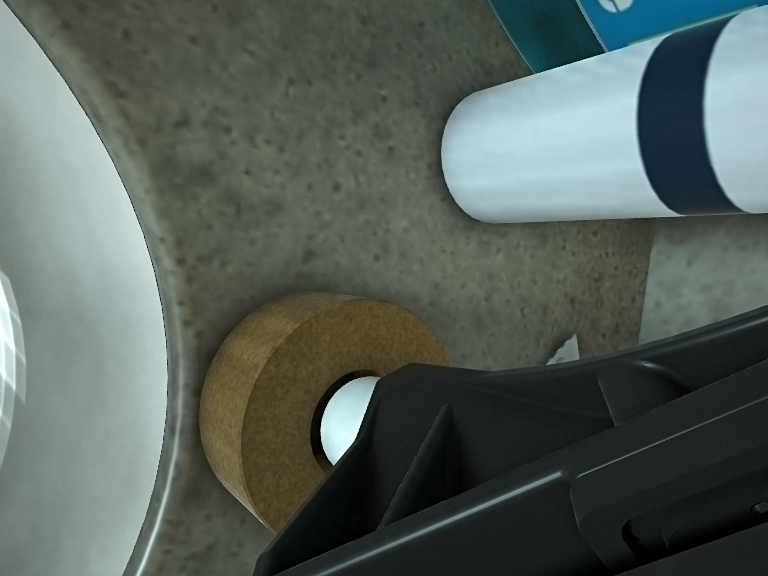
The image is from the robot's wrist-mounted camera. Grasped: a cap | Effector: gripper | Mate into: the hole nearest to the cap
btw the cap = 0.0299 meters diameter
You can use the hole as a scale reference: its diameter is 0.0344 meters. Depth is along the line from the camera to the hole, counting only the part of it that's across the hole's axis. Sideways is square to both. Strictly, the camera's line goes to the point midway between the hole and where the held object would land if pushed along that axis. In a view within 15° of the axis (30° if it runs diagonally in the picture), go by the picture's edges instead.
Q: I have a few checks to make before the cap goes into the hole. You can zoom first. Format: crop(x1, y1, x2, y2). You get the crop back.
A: crop(270, 340, 490, 560)
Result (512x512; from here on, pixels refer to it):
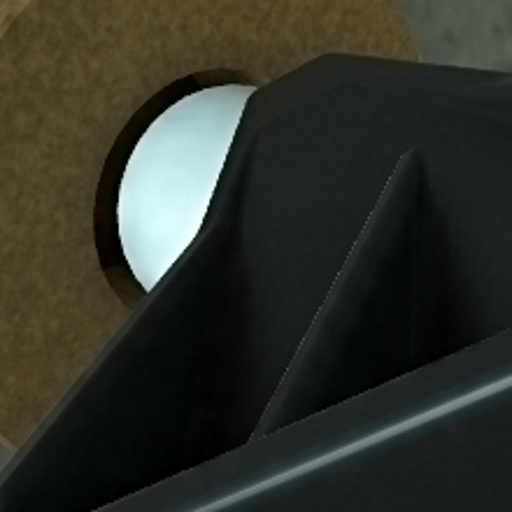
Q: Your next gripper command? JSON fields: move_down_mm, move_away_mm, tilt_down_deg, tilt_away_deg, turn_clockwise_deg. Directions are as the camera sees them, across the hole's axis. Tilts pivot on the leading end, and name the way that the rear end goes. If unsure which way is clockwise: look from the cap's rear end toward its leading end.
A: {"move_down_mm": 0.5, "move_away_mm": 0.6, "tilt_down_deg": 1, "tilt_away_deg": 4, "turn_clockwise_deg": 0}
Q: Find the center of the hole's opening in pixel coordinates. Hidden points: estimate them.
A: [211, 199]
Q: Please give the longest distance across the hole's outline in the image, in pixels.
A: 270
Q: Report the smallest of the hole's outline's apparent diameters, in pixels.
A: 215
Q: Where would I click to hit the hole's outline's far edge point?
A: [305, 242]
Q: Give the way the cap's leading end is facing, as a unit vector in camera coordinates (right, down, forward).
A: [-0.51, -0.02, 0.86]
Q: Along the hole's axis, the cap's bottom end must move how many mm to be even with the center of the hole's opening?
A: 1.6 mm
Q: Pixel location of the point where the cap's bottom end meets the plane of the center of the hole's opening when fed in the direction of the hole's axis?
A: [210, 194]
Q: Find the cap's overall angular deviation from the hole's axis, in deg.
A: 4
